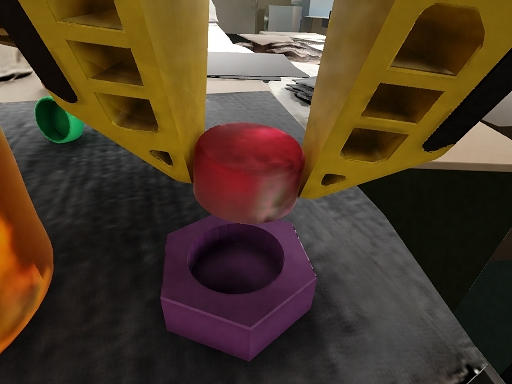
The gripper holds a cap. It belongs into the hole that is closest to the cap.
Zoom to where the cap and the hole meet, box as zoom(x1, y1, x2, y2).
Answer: zoom(120, 130, 350, 360)
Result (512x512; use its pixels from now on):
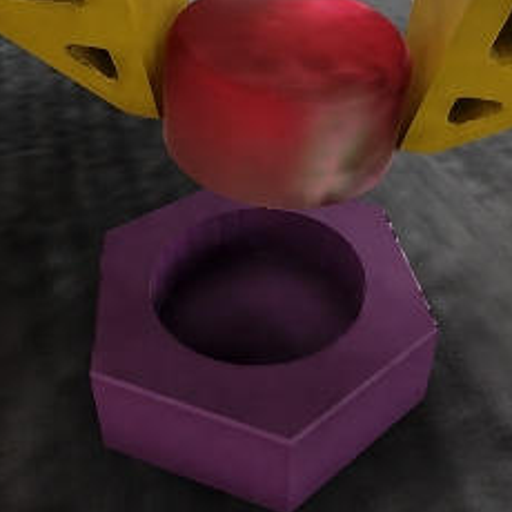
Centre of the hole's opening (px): [259, 276]
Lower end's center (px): [279, 137]
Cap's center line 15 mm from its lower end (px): [291, 43]
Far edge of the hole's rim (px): [261, 207]
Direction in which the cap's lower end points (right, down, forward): [-0.13, 0.80, 0.58]
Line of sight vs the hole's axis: 45.0°
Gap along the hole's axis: 25 mm
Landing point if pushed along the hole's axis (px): [276, 264]
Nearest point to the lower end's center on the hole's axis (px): [260, 147]
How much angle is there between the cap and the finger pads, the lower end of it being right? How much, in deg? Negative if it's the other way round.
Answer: -0.8
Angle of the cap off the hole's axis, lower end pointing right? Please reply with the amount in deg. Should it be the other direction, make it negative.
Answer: -4.8
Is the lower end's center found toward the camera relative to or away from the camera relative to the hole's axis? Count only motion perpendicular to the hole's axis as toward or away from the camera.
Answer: Away
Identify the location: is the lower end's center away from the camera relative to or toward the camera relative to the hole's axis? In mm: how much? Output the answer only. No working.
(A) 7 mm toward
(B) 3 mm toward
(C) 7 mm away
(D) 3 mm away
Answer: D
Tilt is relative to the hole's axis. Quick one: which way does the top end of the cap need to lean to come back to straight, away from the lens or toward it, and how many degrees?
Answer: Away from the lens, 3.3°
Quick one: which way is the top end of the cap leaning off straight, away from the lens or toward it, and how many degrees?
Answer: Toward the lens, 3.3°
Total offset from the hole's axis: 4 mm
